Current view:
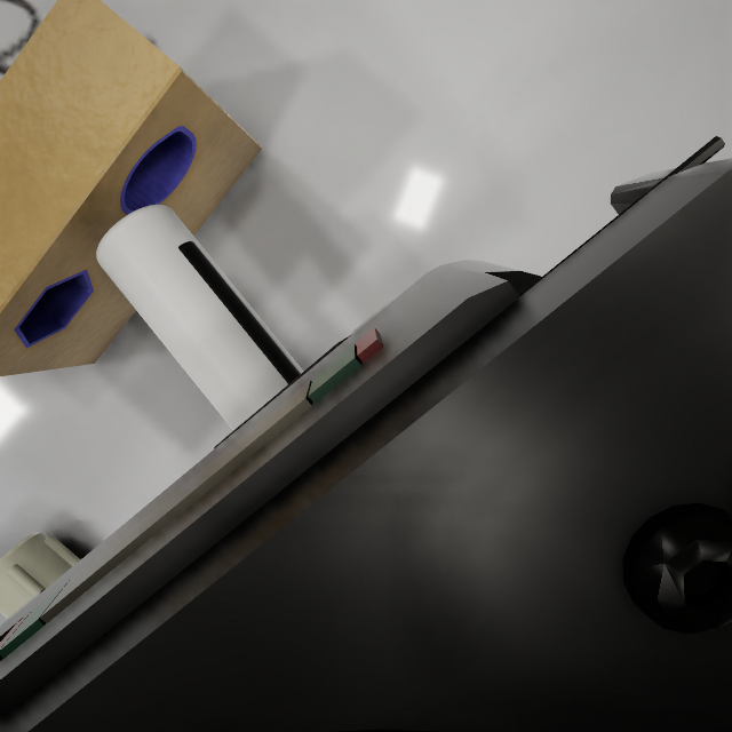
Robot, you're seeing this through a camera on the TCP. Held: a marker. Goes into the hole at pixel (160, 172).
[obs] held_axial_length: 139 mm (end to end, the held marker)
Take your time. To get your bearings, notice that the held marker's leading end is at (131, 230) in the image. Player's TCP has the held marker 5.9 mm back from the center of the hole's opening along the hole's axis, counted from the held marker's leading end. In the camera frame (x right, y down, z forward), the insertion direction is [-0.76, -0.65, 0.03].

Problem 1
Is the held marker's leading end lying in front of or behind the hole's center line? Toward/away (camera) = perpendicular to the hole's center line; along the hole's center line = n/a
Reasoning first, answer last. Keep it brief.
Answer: Leading end at (131, 230), hole at (160, 172)
Gap along the axis ≈ 5.9 mm
Pushed straight in, it lands at (107, 210)
Its miss has a component of 14.3 px toward the viewer
Scale that way ≈ 2.35 px/mm
Offset = 14.3 / 2.35 = 6.1 mm
So: In front
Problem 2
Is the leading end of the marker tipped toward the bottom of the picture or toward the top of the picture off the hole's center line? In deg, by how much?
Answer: 10° up
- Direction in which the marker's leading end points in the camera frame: [-0.63, -0.77, 0.03]
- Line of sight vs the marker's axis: 68°
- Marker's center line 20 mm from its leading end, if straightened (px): (211, 298)
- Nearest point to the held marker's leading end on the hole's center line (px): (182, 191)
